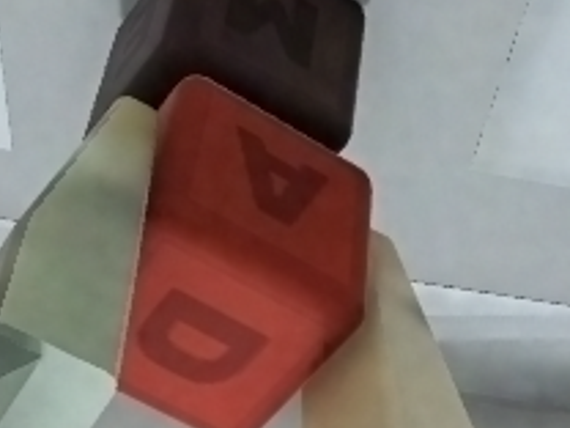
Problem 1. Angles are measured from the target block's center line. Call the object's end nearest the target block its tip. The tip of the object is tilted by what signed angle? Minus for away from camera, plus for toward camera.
-11.1°

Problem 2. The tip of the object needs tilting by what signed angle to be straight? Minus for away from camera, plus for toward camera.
+11.1°

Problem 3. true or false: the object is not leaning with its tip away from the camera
false

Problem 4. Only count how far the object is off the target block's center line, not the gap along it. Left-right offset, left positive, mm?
-3.9 mm

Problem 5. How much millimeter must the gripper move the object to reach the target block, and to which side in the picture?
3.9 mm to the left

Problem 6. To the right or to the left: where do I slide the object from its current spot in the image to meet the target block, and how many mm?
To the left, 3.9 mm
